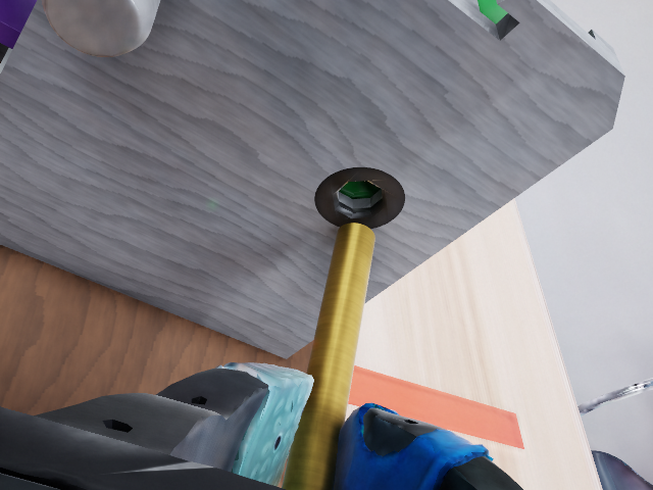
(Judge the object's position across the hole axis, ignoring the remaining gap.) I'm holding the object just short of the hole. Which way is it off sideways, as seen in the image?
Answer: Left.
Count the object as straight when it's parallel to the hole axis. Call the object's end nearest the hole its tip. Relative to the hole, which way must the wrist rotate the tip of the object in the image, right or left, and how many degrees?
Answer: Left, 8 degrees
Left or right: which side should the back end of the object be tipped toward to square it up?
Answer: Right
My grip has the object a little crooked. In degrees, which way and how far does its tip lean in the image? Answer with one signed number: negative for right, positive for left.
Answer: -8°
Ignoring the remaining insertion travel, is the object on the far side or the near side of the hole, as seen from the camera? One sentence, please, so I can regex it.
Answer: It is on the far side.
